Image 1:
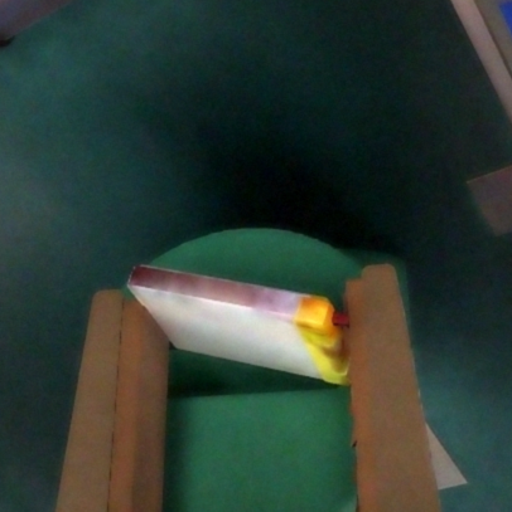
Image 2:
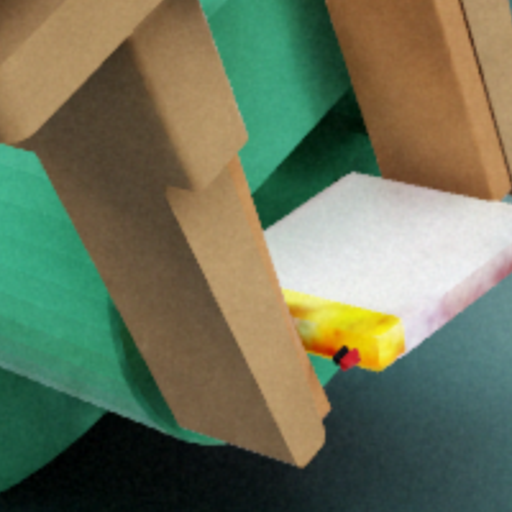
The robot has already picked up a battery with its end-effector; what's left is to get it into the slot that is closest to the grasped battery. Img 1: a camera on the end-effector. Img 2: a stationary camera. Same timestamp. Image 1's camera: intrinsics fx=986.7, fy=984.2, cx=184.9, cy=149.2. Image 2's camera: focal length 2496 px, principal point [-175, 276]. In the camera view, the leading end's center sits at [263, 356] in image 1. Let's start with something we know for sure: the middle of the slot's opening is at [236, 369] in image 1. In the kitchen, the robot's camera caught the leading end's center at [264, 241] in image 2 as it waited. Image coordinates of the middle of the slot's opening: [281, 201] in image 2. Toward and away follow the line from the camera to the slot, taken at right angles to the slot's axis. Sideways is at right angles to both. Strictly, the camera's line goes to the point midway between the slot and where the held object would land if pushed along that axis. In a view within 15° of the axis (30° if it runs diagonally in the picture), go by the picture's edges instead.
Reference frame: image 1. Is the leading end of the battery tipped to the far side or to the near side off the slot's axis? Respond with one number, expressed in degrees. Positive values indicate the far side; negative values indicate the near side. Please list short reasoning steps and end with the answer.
If it were straight, the battery would be seen about 27° from end-on
It's seen about 28° from end-on
Its back end leans 28 - 27 = 1° to the far side, so its leading end points to the near side
So: -1

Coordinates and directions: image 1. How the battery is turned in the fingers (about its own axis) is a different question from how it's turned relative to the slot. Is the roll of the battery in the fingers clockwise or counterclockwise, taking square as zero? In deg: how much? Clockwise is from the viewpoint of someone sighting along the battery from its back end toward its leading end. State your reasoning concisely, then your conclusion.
Across its leading end, its midline runs from [177, 338] to [356, 376]
Square in the fingers, that would run from [171, 363] to [358, 349]
So it's rolled about 17° clockwise
So: clockwise, 17 degrees

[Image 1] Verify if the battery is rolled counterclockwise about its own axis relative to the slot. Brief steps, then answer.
Across its leading end, its midline runs from [177, 338] to [356, 376]
Matched to the slot, that would run from [171, 364] to [358, 348]
So it's rolled about 17° clockwise
So: no

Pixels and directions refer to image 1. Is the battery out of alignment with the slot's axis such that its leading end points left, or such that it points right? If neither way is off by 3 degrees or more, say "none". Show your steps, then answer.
Leading end at [263, 356]
20 mm back along its center line: [231, 289]
If it were straight, that would be at [234, 289]
The difference has a component of 2.3 px left
At about 7.83 px/mm, that's 2.3 / 7.83 = 0.3 mm
Its back end leans asin(0.3 / 20) = 1° that way, so its leading end points right
So: none

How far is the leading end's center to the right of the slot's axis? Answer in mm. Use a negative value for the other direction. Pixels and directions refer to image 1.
+4.3

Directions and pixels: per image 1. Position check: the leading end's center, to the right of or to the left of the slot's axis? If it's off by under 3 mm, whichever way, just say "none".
right
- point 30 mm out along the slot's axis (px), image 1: [184, 265]
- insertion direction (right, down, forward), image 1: [0.25, 0.59, 0.77]
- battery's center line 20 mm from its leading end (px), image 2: [449, 298]
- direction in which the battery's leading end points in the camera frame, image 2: [-0.70, -0.26, 0.67]
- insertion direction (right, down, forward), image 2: [-0.69, -0.27, 0.68]
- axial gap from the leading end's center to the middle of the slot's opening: 0.5 mm
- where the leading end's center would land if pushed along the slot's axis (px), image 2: [260, 239]
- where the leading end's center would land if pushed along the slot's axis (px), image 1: [263, 358]

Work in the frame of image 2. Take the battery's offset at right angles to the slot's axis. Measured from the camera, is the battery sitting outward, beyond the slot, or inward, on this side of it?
Inward

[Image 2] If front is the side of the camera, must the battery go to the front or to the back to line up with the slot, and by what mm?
To the back, 1.3 mm.
